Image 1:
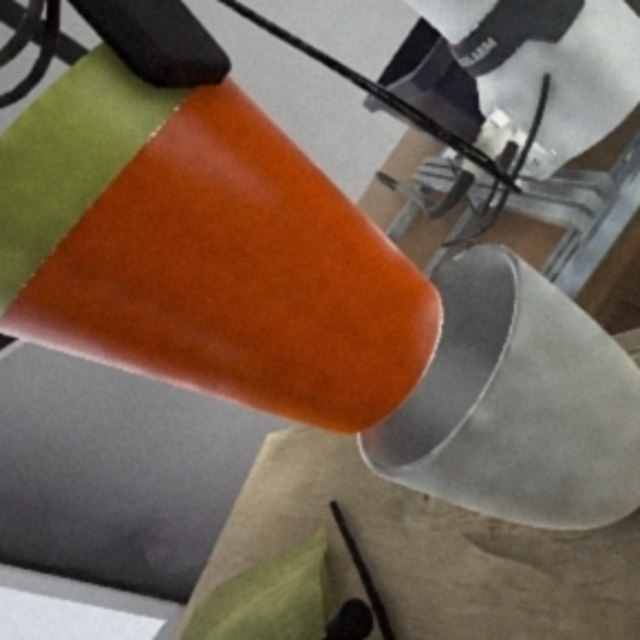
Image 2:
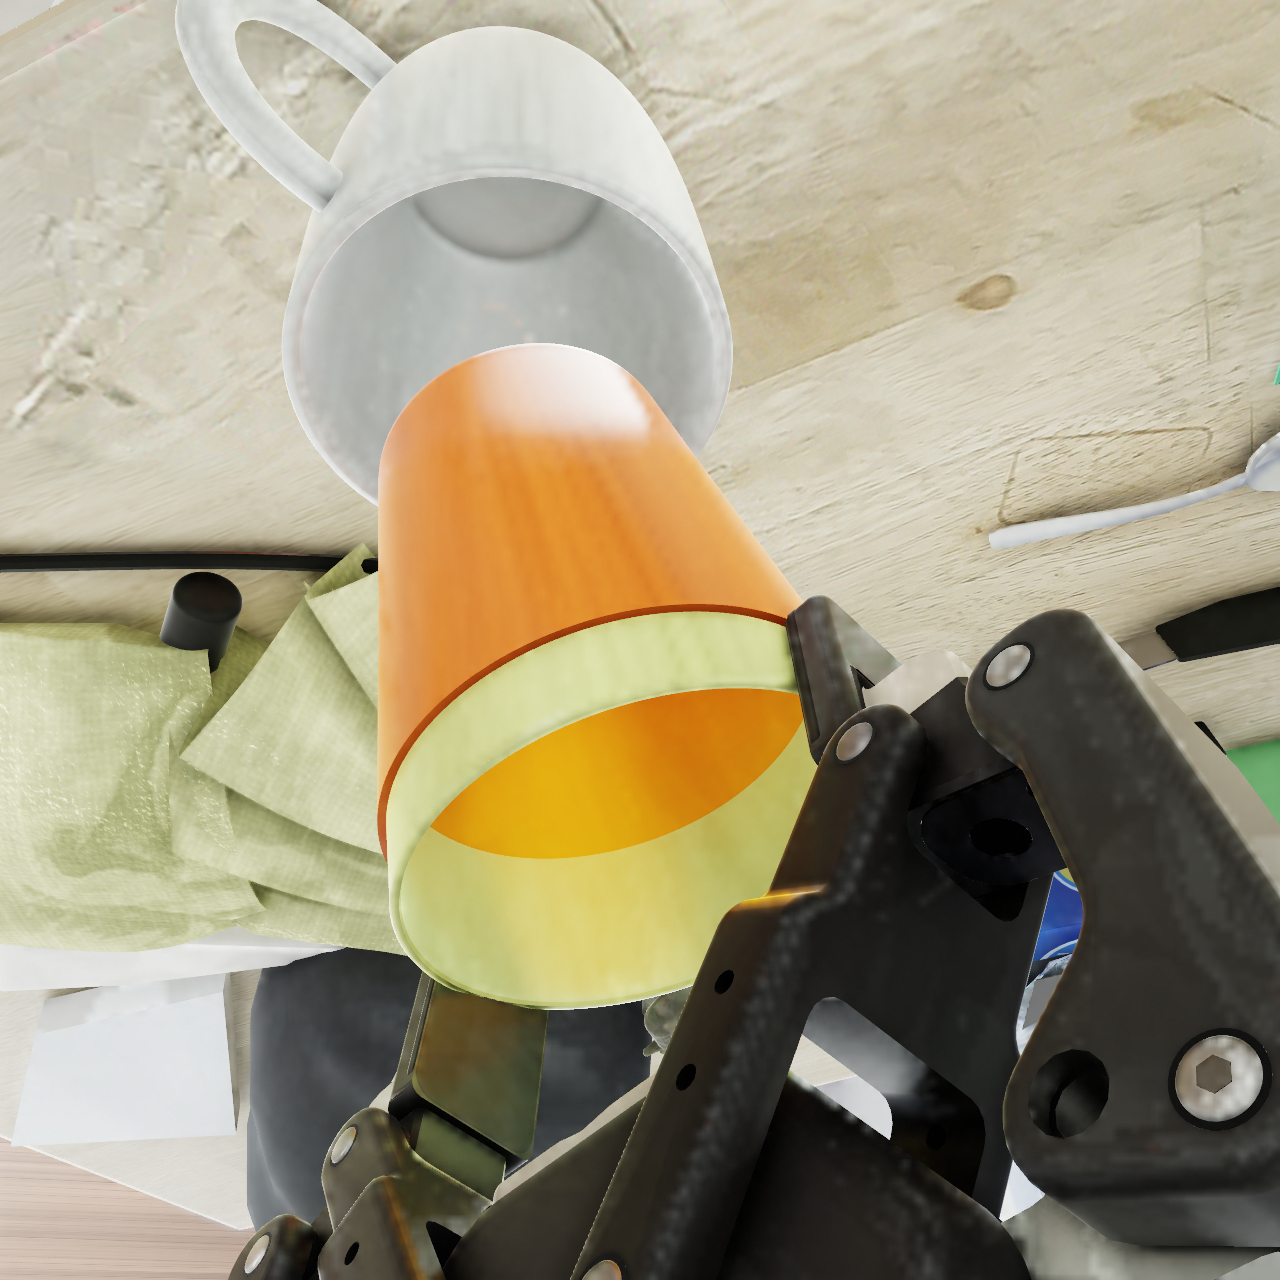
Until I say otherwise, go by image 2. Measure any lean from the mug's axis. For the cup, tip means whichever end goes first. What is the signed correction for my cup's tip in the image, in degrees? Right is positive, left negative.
10°
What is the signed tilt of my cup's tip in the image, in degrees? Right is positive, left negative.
-10°
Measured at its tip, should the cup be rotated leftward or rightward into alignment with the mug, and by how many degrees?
Rightward, 10°
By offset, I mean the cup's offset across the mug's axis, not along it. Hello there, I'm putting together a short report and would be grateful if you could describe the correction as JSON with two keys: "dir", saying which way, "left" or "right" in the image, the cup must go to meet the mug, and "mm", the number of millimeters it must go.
{"dir": "left", "mm": 2}
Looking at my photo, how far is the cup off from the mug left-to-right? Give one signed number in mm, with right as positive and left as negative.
+2 mm
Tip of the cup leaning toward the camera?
No
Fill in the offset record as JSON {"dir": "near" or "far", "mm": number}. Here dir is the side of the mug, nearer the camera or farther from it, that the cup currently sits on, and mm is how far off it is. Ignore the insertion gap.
{"dir": "far", "mm": 10}
